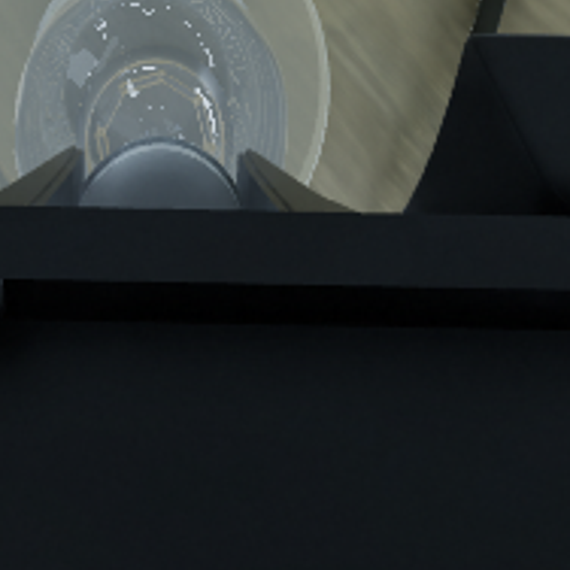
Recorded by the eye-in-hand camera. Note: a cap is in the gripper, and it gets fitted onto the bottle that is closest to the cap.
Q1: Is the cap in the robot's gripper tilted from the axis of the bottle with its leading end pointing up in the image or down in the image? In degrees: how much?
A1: Unclear from this view: somewhere between 6.0 degrees up and 29.0 degrees down. I'd look again from closer, or from another side.

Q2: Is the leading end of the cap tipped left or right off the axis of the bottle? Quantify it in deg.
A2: Hard to tell from this view: somewhere between 23.0 degrees left and 12.0 degrees right. I'd look again from closer, or from another side.

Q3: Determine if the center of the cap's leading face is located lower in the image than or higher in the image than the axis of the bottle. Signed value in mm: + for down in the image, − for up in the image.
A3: +12

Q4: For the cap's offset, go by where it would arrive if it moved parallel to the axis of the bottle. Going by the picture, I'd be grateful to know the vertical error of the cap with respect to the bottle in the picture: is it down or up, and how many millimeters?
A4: Down, 12 mm

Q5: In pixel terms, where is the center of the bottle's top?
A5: [155, 141]

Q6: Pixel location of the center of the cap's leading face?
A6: [158, 247]

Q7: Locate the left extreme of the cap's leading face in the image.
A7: [64, 247]

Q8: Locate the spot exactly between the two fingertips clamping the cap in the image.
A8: [153, 173]

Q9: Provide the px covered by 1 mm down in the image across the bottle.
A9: 6.5

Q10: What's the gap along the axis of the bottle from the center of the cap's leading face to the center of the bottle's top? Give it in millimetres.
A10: Unclear when looking along the axis: roughly 9 to 28 mm. A look from the side would settle it.

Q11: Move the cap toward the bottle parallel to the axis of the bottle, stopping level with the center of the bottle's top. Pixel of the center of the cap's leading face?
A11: [156, 220]

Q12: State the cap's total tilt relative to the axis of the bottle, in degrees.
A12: 3.7
